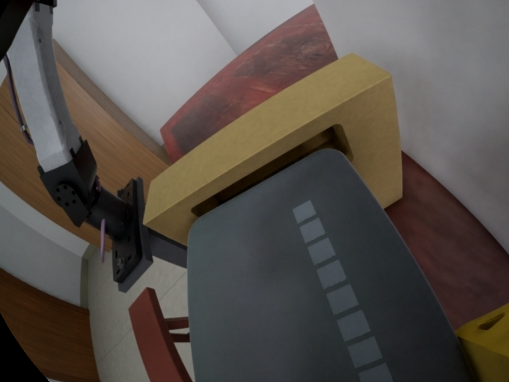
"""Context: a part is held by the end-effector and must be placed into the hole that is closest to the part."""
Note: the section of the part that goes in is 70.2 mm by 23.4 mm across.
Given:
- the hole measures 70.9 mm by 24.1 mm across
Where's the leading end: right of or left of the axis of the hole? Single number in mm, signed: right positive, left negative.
-3.4
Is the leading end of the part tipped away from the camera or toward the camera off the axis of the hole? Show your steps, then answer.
If it were straight, the part would be seen about 53° from end-on
It's seen about 48° from end-on
Its back end leans 53 - 48 = 5° toward the camera, so its leading end points away from the camera
Final answer: away
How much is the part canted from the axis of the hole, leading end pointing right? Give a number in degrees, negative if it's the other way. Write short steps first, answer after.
Leading end at (266, 200)
50 mm back along its center line: (300, 321)
If it were straight, that would be at (301, 322)
The difference has a component of 0.6 px left
At about 3.37 px/mm, that's 0.6 / 3.37 = 0.2 mm
Its back end leans asin(0.2 / 50) = 0° that way
Final answer: 0
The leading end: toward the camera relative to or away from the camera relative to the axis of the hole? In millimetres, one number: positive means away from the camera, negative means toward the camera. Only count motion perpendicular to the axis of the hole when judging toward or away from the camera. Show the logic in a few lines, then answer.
Leading end at (266, 200), hole at (271, 186)
Gap along the axis ≈ 2.3 mm
Pushed straight in, it lands at (265, 196)
Its miss has a component of 7.6 px away from the camera
Scale that way ≈ 1.53 px/mm
Offset = 7.6 / 1.53 = 5.0 mm
Final answer: 5.0
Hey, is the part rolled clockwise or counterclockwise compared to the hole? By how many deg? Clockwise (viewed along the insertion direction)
clockwise, 1 degree
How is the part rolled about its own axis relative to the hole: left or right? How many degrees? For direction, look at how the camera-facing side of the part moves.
right, 1 degree
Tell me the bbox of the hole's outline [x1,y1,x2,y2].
[187, 121, 354, 231]
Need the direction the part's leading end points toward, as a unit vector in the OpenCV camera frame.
[-0.22, -0.61, 0.76]
